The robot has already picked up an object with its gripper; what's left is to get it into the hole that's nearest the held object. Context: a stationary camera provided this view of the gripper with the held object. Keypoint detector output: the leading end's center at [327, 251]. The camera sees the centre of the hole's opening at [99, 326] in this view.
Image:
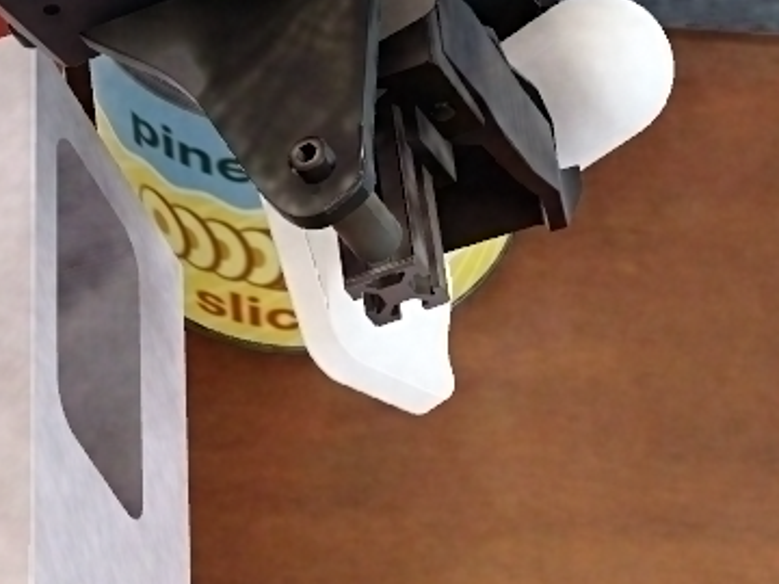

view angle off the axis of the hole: 73°
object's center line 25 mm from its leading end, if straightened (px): [507, 200]
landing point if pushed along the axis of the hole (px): [124, 307]

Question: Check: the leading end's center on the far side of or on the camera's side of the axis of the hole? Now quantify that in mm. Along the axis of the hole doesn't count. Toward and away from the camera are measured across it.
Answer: 13.3 mm to the far side

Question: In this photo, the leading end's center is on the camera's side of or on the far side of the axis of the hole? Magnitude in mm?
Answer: 13.3 mm to the far side

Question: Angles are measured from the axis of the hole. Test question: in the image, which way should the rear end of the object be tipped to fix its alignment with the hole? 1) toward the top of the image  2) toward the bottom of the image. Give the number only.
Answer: 2

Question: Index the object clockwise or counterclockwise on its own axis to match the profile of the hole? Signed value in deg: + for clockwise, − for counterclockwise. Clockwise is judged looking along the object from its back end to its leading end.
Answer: 13

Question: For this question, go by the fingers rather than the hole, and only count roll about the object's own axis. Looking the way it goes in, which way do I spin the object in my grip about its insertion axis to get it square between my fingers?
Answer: Clockwise

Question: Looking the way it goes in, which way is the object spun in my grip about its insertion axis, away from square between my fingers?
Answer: Counterclockwise

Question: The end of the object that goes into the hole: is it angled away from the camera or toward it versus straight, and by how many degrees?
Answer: Away from the camera, 13°

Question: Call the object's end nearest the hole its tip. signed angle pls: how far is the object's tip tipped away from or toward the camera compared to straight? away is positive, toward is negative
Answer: +13°
